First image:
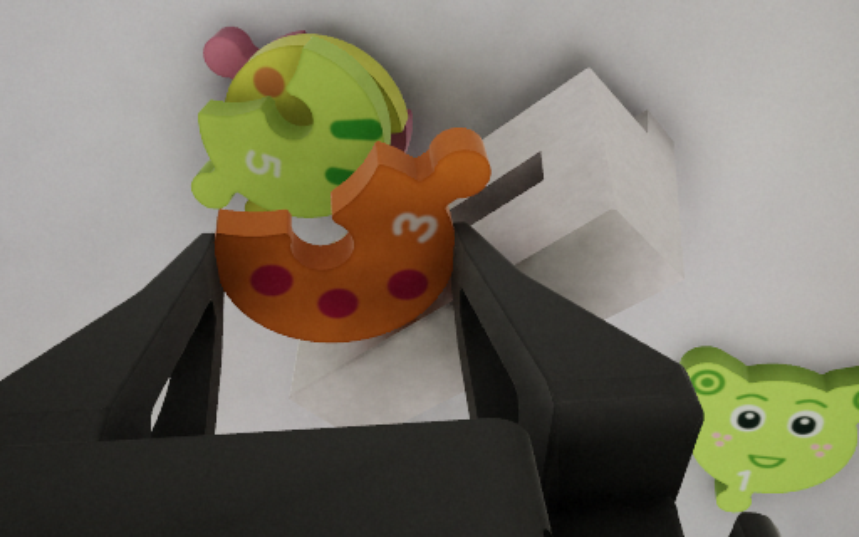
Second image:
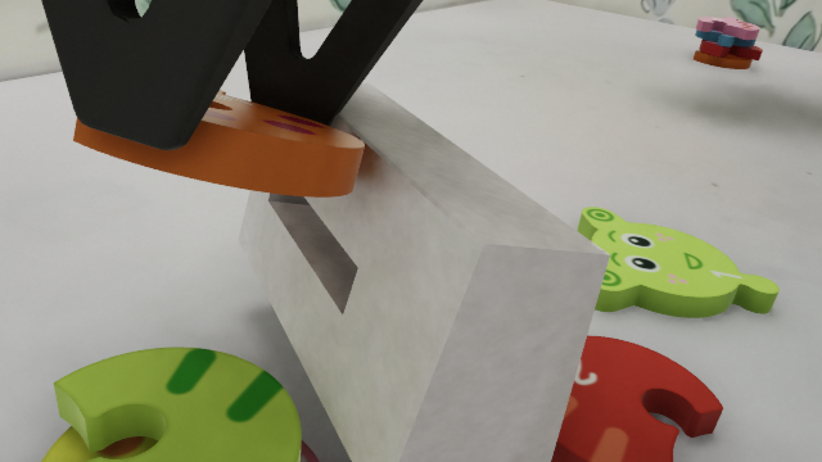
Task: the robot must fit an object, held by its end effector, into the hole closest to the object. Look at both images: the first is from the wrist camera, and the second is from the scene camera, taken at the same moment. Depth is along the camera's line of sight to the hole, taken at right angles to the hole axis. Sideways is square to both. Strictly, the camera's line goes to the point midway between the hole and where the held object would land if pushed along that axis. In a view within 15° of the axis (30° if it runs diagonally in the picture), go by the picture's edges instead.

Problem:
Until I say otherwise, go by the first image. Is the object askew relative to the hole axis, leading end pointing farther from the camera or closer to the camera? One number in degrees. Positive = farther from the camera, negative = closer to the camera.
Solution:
5

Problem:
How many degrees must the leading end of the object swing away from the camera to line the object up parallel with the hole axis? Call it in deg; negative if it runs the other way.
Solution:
-5

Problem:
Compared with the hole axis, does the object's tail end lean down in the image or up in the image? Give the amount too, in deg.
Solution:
up, 6 degrees

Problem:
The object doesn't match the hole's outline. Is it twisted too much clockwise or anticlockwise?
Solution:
anticlockwise

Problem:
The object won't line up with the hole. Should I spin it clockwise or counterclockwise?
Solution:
Spin it 9° clockwise.

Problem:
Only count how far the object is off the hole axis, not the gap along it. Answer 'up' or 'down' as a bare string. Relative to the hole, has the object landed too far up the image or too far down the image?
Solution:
down

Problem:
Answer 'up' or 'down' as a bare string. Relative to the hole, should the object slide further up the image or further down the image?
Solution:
up

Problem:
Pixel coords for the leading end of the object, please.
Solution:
(404, 311)

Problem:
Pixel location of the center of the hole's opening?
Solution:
(455, 220)

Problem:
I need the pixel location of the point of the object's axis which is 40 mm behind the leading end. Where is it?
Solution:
(287, 199)

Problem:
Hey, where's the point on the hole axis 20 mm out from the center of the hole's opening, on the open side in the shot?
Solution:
(396, 169)

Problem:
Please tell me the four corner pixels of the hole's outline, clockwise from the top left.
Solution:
(379, 255), (541, 150), (544, 179), (377, 284)

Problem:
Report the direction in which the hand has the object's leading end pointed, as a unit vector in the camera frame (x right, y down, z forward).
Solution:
[0.56, 0.58, 0.60]

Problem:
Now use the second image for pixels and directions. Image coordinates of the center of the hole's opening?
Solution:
(306, 229)

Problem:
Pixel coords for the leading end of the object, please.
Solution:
(352, 159)

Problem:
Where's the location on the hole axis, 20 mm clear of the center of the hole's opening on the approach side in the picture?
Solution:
(211, 220)

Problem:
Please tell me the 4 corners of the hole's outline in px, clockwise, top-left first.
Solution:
(277, 162), (358, 267), (342, 315), (268, 200)

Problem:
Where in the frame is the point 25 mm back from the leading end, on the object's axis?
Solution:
(214, 128)

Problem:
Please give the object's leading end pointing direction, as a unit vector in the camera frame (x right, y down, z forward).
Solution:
[0.89, 0.16, 0.43]

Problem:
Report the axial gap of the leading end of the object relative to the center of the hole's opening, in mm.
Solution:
1.3 mm

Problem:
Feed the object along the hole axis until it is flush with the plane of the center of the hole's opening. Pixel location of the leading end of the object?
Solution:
(359, 160)

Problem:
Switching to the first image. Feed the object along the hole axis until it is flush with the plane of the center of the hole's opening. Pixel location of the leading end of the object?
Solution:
(408, 314)

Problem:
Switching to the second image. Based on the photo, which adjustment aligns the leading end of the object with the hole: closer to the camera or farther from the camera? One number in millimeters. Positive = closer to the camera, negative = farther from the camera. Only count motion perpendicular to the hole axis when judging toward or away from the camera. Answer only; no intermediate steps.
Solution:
-20.8

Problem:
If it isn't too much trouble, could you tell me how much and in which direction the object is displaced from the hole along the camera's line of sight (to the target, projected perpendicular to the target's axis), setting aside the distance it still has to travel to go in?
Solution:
20.8 mm toward the camera
